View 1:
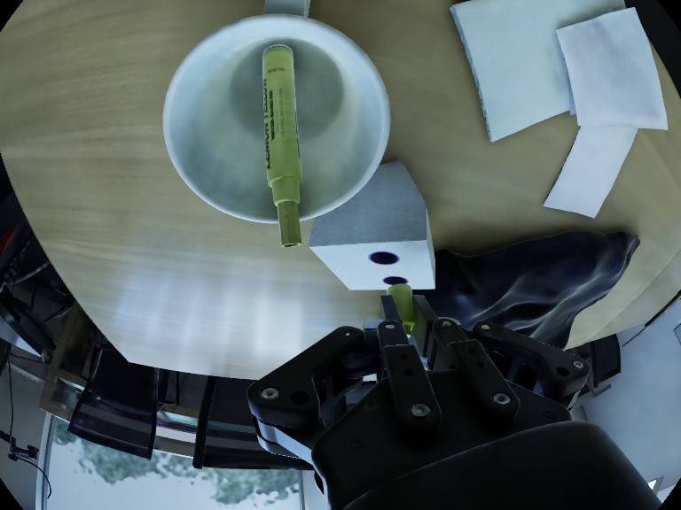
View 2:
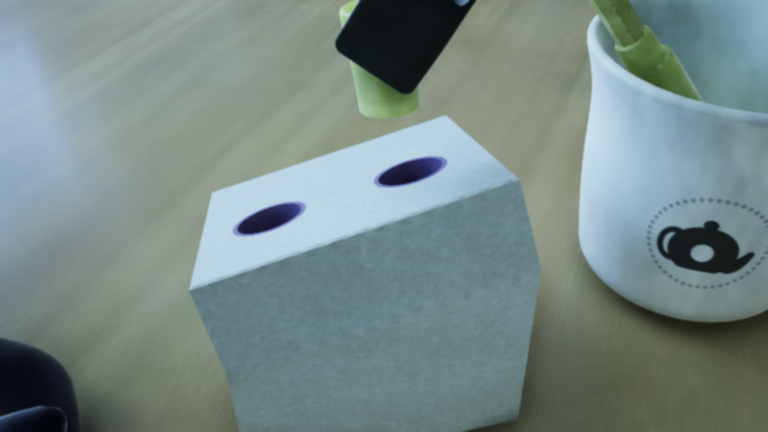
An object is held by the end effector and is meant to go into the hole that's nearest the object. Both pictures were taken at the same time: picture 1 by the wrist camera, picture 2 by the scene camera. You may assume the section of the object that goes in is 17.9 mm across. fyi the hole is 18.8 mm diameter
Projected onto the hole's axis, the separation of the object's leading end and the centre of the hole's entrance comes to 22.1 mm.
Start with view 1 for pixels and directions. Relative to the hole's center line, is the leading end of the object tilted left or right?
Left
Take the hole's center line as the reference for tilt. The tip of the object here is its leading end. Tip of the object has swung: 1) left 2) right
1
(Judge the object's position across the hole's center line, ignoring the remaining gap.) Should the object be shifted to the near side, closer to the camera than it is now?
No
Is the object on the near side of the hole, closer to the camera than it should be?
Yes
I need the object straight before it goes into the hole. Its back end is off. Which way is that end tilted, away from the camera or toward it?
Toward the camera.
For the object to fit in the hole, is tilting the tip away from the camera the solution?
No
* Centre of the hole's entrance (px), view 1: (383, 258)
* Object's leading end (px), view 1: (399, 289)
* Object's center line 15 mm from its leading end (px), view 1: (401, 311)
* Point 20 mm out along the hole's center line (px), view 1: (381, 286)
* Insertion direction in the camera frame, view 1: [0.13, -0.89, 0.43]
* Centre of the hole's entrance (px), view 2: (410, 171)
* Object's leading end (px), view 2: (390, 106)
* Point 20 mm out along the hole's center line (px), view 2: (390, 104)
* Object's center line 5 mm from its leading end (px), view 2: (387, 88)
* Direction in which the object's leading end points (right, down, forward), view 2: [0.12, 0.86, 0.50]
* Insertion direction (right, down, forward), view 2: [0.28, 0.89, 0.36]
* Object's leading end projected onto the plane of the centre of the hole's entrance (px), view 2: (413, 184)
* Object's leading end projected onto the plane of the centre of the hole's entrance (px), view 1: (400, 258)
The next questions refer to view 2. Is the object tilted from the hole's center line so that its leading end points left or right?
Left
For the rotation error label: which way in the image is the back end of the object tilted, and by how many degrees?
Right, 9°
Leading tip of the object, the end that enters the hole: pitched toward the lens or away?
Away
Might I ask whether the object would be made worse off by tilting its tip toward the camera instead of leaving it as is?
No
